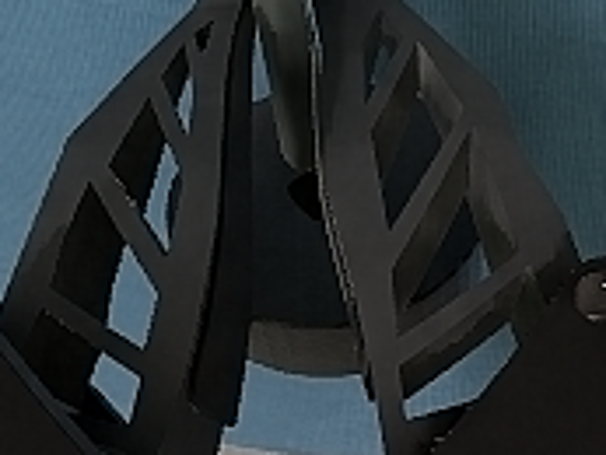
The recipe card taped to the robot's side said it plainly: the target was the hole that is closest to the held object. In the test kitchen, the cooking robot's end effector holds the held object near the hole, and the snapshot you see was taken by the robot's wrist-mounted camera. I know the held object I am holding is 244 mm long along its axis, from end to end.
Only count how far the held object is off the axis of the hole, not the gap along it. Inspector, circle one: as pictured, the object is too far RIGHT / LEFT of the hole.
Left

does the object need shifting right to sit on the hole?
yes

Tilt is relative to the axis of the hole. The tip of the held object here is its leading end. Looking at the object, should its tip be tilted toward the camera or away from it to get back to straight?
away

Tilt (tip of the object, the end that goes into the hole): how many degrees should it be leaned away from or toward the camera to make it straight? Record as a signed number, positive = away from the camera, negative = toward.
3°

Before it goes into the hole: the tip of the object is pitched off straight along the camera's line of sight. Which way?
Toward the lens

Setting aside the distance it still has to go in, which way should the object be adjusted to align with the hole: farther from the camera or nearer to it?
Farther

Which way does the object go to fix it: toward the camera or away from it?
Away from the camera, 3.9 mm.
